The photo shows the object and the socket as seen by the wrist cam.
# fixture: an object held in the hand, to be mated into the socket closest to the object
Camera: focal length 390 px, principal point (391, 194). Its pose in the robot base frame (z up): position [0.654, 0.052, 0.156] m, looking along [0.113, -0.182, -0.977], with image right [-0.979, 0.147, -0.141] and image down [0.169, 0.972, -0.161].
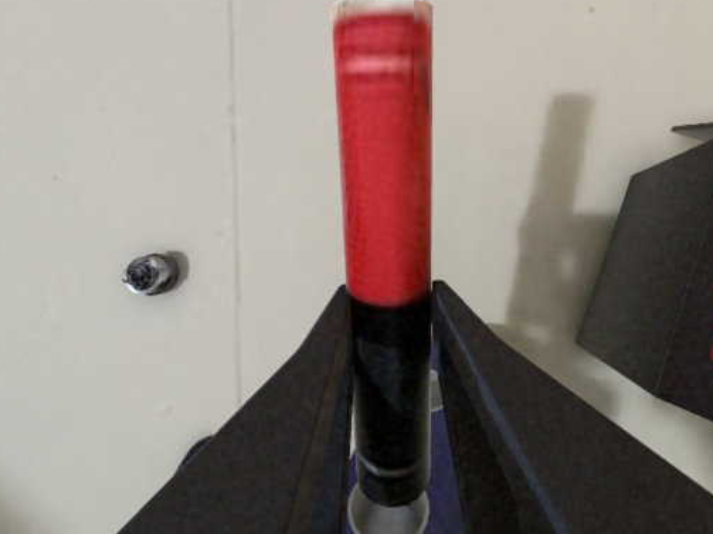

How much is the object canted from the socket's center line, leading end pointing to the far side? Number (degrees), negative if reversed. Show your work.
If it were straight, the object would be seen about 39° from end-on
It's seen about 40° from end-on
Its tail end leans 40 - 39 = 1° to the far side, so its leading end points to the near side
=> -1
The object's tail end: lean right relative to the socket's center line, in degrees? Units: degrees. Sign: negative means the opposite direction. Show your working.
Leading end at (393, 474)
50 mm back along its center line: (389, 331)
If it were straight, that would be at (393, 332)
The difference has a component of 3.5 px left
At about 3.64 px/mm, that's 3.5 / 3.64 = 1.0 mm
Its tail end leans asin(1.0 / 50) = 1° that way, so its leading end points right
=> -1
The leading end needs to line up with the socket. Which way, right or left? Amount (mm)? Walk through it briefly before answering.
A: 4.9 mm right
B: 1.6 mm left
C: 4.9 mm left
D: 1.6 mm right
Leading end at (393, 474), socket at (388, 504)
Gap along the axis ≈ 15.1 mm
Pushed straight in, it lands at (393, 510)
Its miss has a component of 5.0 px right
Scale that way ≈ 3.12 px/mm
Offset = 5.0 / 3.12 = 1.6 mm
=> B
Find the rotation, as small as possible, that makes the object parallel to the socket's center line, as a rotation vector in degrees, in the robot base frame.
[0, 0, -1]
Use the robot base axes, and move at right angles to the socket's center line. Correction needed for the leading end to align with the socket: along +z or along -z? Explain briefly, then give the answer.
Move right ≈ -1.6 mm, along [-0.98, 0.14, -0.14]
Move to the far side ≈ 1.9 mm, along [0.07, -0.43, -0.90]
z: -1.6 × -0.14 + 1.9 × -0.9 = -1.5 mm
=> -z
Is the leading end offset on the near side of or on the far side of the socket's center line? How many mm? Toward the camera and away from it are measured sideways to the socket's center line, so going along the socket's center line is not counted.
1.9 mm to the near side
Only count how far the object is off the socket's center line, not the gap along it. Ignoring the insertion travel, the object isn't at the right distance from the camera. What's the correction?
Move it farther from the camera.
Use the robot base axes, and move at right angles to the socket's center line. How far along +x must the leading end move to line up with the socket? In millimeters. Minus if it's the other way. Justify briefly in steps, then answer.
Move right ≈ -1.6 mm, along [-0.98, 0.14, -0.14]
Move to the far side ≈ 1.9 mm, along [0.07, -0.43, -0.90]
x: -1.6 × -0.98 + 1.9 × 0.07 = 1.7 mm
=> 1.7
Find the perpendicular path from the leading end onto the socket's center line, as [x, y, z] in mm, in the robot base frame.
[1.7, -1.1, -1.5]
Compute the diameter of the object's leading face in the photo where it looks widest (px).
72
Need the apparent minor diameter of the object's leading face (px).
68
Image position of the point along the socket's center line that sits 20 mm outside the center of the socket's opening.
(387, 456)
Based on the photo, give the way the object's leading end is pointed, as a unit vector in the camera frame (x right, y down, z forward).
[0.02, 0.97, 0.26]
